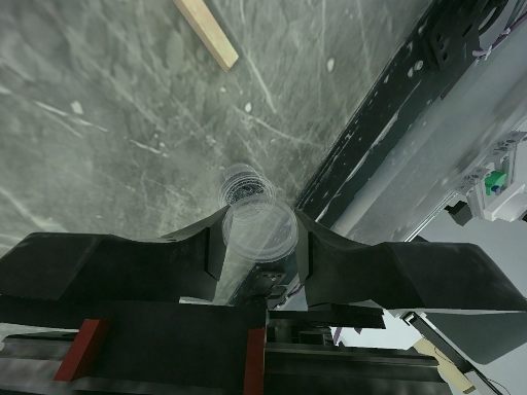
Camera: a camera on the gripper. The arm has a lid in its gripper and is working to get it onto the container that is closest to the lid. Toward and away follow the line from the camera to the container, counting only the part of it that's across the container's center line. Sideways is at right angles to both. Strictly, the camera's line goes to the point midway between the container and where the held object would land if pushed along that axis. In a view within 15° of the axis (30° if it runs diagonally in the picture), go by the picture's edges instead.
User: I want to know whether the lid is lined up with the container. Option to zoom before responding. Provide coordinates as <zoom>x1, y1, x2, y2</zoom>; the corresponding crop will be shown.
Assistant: <zoom>200, 130, 320, 250</zoom>
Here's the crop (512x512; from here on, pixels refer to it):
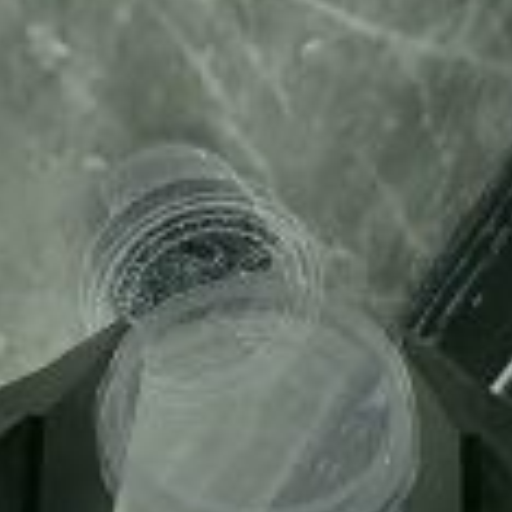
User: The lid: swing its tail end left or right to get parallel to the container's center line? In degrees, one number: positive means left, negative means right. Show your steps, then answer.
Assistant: Leading end at (258, 411)
10 mm back along its center line: (254, 446)
If it were straight, that would be at (276, 445)
The difference has a component of 19.5 px left
At about 5.58 px/mm, that's 19.5 / 5.58 = 3.5 mm
Its tail end leans asin(3.5 / 10) = 20° that way, so its leading end points right
Answer: -20
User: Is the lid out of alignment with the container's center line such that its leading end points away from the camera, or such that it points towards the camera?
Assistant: Away
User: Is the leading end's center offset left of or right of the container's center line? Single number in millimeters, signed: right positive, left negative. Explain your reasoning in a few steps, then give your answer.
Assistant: Leading end at (258, 411), container at (212, 308)
Gap along the axis ≈ 39.6 mm
Pushed straight on, it lands at (204, 309)
Its miss has a component of 8.0 px left
Scale that way ≈ 4.15 px/mm
Offset = 8.0 / 4.15 = 1.9 mm
Answer: -1.9
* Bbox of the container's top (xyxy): [111, 215, 305, 389]
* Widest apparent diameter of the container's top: 201 px
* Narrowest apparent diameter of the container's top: 166 px
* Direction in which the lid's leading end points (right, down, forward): [0.05, -0.47, 0.88]
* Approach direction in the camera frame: [-0.35, -0.47, 0.81]
